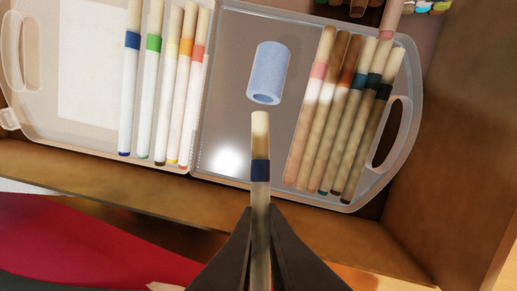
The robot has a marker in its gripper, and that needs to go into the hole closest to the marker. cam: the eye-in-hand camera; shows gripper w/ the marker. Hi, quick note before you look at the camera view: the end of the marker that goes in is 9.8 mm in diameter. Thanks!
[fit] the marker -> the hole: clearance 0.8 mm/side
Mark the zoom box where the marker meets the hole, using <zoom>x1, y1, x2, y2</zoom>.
<zoom>190, 80, 300, 190</zoom>
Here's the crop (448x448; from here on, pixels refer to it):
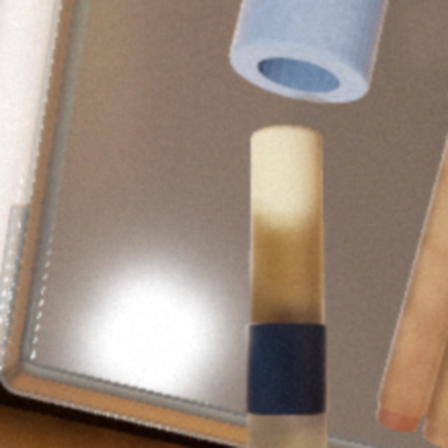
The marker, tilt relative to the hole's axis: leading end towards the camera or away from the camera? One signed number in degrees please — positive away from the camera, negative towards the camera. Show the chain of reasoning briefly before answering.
If it were straight, the marker would be seen about 74° from end-on
It's seen about 75° from end-on
Its back end leans 75 - 74 = 1° away from the camera, so its leading end points towards the camera
So: -1
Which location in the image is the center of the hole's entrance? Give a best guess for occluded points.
(298, 75)
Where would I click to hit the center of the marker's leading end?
(286, 133)
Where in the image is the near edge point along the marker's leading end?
(288, 123)
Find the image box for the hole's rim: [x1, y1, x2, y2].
[257, 57, 339, 92]
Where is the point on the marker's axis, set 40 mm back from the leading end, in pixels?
(286, 427)
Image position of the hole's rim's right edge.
(339, 85)
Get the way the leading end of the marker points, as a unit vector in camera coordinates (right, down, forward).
[0.00, -1.00, 0.10]
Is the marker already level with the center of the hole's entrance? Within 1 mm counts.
No
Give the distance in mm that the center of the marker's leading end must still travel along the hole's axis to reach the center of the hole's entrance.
7.3 mm
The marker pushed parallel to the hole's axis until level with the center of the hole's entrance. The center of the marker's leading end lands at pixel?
(298, 82)
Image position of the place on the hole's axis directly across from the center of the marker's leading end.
(286, 127)
